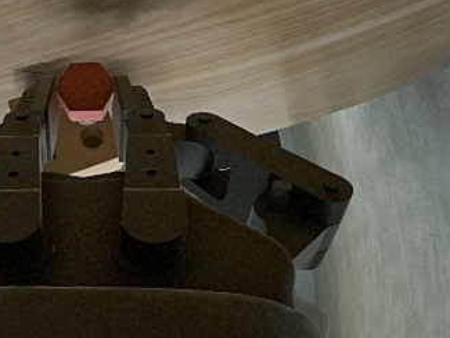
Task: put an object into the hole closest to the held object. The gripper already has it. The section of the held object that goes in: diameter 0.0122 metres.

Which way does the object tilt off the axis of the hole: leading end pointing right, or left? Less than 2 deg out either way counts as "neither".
neither
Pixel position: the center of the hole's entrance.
[91, 137]
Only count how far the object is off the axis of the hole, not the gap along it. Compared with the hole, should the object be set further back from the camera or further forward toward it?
Further forward
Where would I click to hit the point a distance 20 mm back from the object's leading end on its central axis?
[86, 98]
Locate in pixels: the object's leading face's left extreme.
[74, 113]
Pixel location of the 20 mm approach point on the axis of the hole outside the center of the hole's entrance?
[92, 127]
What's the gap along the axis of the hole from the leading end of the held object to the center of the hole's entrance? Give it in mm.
Hard to tell from this far: probably 22 to 43 mm. A closer look would help.
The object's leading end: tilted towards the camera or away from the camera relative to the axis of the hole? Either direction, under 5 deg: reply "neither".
neither
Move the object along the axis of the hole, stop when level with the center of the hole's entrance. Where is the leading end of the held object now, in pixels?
[87, 131]
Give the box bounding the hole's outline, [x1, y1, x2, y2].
[80, 126, 103, 148]
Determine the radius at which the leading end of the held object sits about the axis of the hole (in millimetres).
4.4
